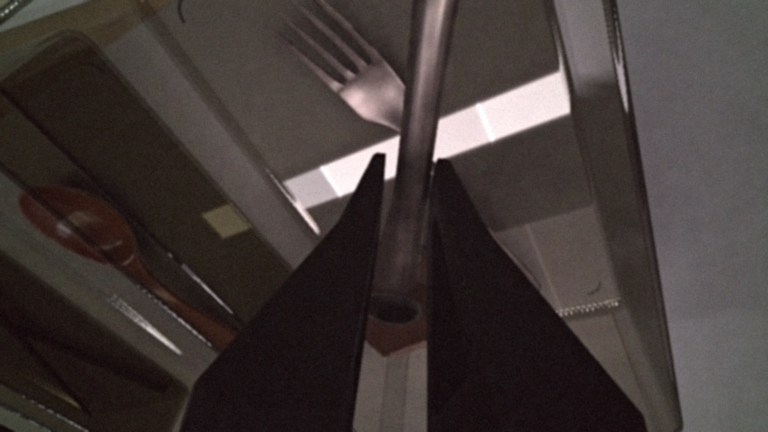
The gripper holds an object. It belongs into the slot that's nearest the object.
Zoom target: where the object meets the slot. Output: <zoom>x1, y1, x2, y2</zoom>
<zoom>300, 170, 520, 390</zoom>
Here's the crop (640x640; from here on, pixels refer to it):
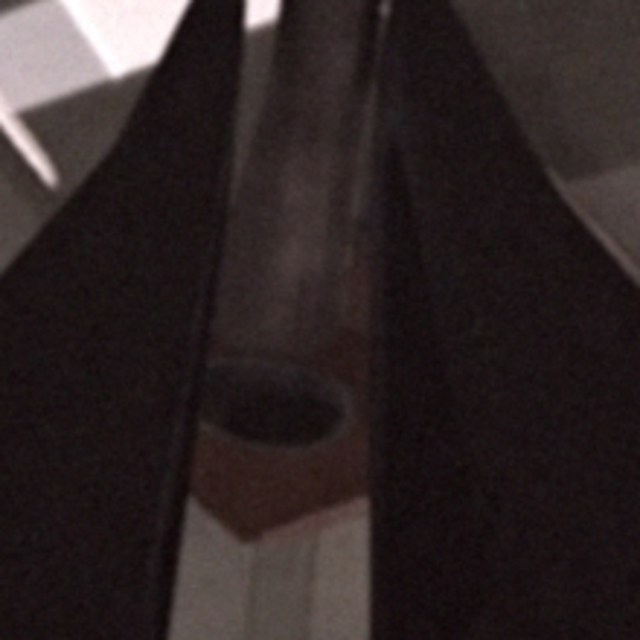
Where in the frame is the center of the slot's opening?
(264, 404)
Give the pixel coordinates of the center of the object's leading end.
(266, 351)
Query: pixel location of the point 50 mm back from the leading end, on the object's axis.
(299, 98)
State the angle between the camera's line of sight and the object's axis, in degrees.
31°
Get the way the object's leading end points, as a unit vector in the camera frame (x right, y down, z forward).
[-0.05, 0.65, 0.76]
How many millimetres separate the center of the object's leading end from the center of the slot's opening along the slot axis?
Hard to tell when looking along the axis: roughly 0 to 19 mm. A side view would settle it.
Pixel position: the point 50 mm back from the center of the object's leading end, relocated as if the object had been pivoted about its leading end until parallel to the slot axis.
(203, 272)
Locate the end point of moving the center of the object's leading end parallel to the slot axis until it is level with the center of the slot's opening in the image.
(271, 356)
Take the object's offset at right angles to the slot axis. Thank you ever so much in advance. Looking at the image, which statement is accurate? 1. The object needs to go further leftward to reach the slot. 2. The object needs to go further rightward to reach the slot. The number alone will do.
1
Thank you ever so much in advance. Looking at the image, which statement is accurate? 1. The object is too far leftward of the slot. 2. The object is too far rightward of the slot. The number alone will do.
2
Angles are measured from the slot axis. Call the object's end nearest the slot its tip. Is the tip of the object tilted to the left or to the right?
The tip is tilted to the left.
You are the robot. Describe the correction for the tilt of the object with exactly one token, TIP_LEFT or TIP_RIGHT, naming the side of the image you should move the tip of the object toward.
TIP_RIGHT
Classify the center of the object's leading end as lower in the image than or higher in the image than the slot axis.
higher
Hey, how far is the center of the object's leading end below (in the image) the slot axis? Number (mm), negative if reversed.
-6.4
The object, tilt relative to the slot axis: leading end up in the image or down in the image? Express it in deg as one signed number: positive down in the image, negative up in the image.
22
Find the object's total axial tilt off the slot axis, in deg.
25°
